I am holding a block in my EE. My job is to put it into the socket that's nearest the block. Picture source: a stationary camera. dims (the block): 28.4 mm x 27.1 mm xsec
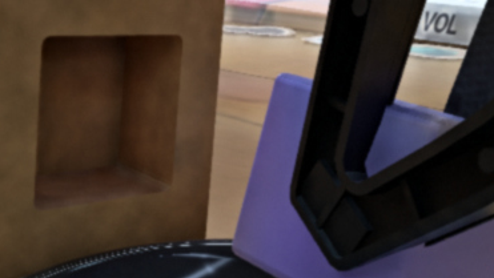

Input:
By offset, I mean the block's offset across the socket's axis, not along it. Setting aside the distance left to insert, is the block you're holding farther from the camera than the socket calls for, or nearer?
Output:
Farther

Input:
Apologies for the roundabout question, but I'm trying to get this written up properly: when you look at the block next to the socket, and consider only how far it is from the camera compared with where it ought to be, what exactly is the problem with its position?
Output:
It's too far from the camera

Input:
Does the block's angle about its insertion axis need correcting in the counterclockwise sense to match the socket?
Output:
Yes.
